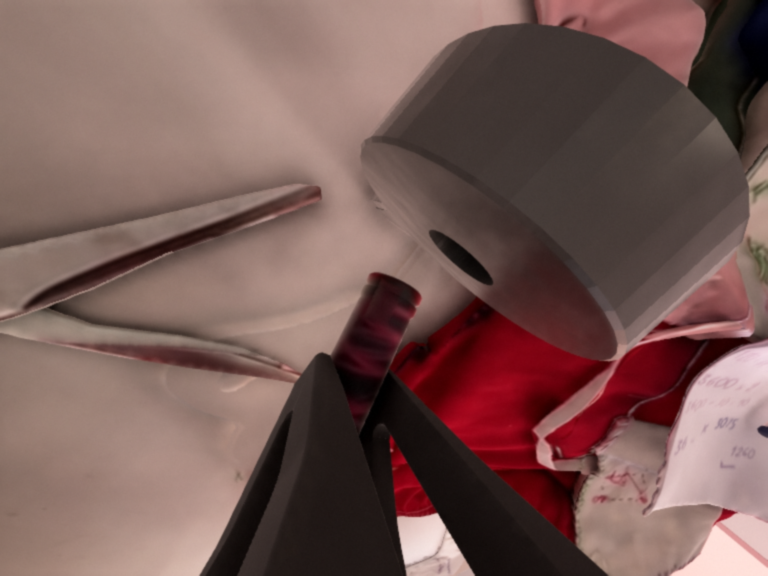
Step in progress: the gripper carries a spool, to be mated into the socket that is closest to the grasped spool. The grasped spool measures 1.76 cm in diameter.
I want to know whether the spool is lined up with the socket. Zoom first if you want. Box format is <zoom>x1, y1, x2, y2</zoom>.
<zoom>230, 190, 510, 470</zoom>
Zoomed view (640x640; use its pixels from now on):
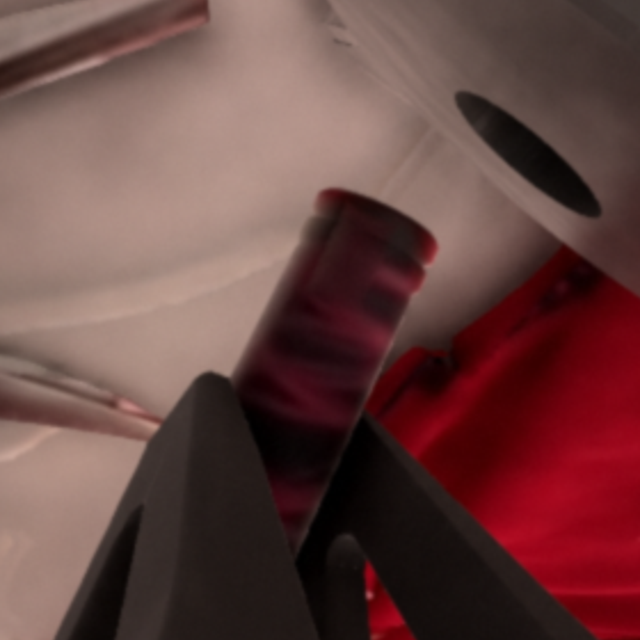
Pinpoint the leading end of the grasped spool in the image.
(380, 215)
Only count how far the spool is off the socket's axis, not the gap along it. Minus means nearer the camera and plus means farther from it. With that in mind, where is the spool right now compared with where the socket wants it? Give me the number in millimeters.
+8.4 mm
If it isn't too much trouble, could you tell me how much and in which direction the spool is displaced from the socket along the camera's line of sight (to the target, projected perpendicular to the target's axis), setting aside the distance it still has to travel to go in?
8.4 mm away from the camera
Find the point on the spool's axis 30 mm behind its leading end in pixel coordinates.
(278, 430)
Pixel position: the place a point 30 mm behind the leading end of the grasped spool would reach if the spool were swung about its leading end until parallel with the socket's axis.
(234, 373)
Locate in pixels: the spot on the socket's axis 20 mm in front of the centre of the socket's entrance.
(401, 283)
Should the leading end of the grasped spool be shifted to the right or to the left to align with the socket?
Right
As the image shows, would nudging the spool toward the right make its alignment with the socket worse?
No
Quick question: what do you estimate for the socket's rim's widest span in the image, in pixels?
190 px
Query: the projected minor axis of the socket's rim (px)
42 px
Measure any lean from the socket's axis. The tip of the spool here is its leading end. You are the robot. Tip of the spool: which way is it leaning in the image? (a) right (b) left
b
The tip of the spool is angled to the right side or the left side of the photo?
It is angled to the left side.
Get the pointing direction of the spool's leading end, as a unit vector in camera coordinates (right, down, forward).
[0.43, -0.89, 0.15]
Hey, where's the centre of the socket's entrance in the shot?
(523, 155)
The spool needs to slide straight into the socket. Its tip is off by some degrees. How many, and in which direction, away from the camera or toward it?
14 degrees, away from the camera.
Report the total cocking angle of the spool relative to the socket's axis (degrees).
22 degrees
